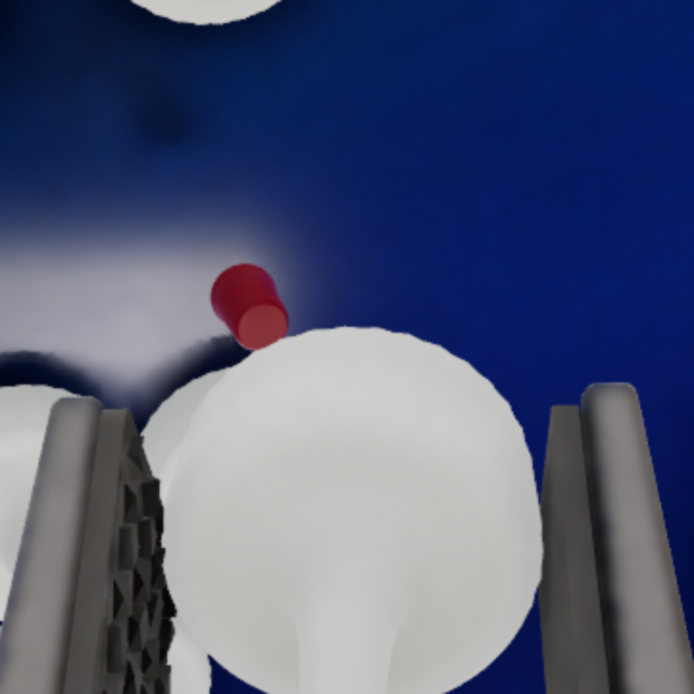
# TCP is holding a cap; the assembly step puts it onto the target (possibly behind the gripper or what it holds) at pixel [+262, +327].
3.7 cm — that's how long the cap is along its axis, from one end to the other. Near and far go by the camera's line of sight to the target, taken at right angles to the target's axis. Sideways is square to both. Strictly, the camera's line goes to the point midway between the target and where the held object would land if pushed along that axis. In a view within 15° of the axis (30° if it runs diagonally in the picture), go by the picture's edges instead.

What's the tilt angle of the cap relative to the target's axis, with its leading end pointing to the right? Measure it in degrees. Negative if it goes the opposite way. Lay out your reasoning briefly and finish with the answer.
Leading end at (354, 484)
20 mm back along its center line: (346, 616)
If it were straight, that would be at (430, 610)
The difference has a component of 74.4 px to the left
At about 12.43 px/mm, that's 74.4 / 12.43 = 6.0 mm
Its rear end leans asin(6.0 / 20) = 17° that way, so its leading end points to the right
Answer: +17

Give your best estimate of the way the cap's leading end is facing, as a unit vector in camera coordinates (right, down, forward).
[0.05, -0.43, 0.90]

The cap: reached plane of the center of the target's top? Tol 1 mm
No

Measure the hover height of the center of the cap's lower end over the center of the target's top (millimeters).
36.5

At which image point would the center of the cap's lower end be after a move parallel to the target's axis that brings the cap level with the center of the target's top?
(259, 325)
